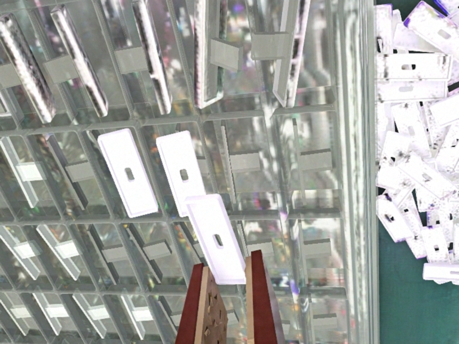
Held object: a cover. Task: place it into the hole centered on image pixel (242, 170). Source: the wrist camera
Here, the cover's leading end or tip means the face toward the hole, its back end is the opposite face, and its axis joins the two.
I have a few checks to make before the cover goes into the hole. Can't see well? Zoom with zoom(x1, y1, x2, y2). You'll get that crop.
zoom(160, 40, 420, 300)
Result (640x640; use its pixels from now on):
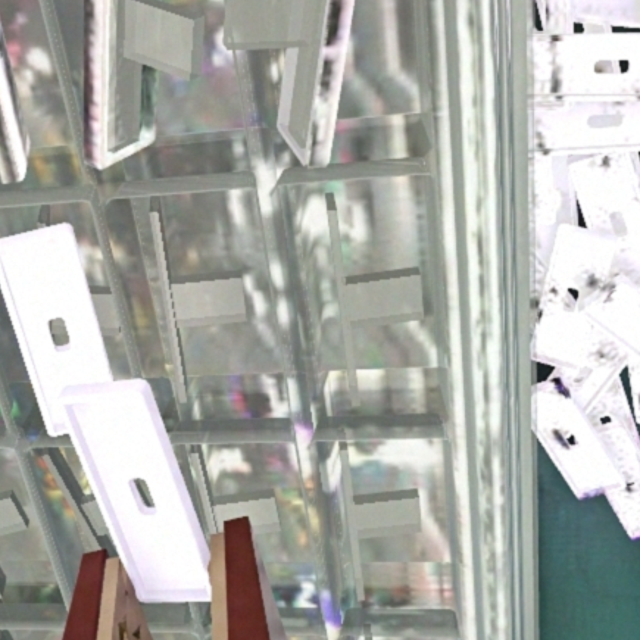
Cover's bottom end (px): x=146, y=489
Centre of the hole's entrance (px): x=202, y=322
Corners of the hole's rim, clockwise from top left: x=100, y=200, x=254, y=188, x=293, y=431, x=157, y=434
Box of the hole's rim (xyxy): [100, 188, 293, 434]
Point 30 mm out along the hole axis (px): x=163, y=460
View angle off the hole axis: 36°
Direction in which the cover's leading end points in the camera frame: [0.25, -0.55, 0.80]
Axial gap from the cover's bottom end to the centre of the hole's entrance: 23.2 mm
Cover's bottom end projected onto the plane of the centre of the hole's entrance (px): x=176, y=383

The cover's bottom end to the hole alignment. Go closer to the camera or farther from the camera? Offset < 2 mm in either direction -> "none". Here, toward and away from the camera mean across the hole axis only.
Closer

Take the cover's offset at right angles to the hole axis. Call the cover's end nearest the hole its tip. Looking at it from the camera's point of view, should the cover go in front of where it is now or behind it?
front

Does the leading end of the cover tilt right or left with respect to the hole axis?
Right

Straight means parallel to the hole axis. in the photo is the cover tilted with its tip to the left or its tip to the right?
right

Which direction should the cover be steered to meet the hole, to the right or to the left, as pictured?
It should be steered to the right.

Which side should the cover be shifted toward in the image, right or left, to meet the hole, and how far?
Right, 1.1 mm

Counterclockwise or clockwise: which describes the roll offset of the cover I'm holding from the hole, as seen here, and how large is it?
Counterclockwise, 6°.

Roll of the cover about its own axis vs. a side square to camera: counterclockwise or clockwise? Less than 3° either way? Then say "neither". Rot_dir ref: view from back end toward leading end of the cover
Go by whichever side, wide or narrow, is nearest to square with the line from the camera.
Counterclockwise
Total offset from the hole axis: 12.2 mm
